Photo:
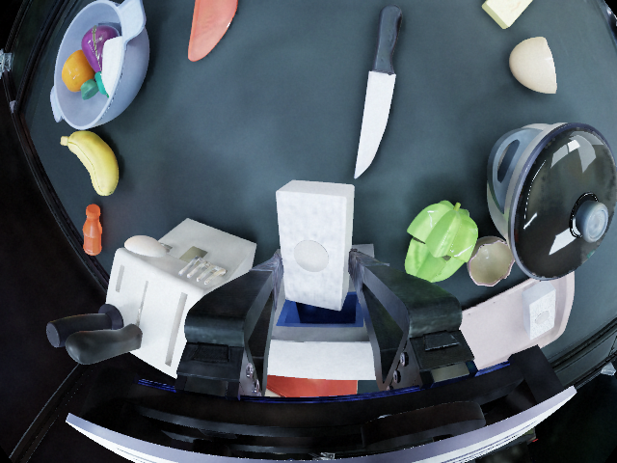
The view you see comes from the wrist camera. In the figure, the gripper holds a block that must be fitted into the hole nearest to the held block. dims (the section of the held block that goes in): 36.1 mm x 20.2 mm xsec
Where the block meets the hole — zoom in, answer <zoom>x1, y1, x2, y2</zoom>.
<zoom>220, 150, 410, 340</zoom>
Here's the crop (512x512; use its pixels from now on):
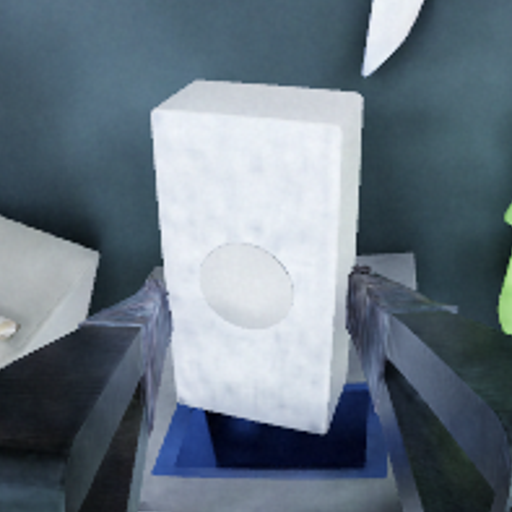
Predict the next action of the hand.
Tilt the block's tail end 7° to the left and 3° away from the viewer, pivoting on its leading end. Roll it 9° anticlockwise, as seen from its tail end. Move the block 1.06 cm toward the viewer. Then push it straight in.
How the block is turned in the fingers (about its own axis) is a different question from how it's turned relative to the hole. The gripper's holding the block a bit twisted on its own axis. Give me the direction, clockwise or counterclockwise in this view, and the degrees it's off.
Clockwise, 20°
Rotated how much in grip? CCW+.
-20°
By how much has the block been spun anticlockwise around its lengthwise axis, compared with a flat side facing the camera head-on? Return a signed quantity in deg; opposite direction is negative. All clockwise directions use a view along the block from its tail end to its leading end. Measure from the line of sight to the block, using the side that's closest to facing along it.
-18
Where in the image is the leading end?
[263, 392]
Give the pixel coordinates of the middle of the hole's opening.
[275, 428]
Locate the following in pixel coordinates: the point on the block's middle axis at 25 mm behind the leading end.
[262, 306]
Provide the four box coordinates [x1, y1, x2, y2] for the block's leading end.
[176, 353, 346, 436]
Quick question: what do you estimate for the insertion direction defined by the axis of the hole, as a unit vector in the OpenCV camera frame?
[0.16, 0.90, 0.42]
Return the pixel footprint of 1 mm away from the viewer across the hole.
2.9
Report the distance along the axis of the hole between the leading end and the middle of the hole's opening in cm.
0.25 cm
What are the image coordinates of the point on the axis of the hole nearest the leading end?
[273, 420]
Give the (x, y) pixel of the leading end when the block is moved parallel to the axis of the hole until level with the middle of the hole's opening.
[264, 400]
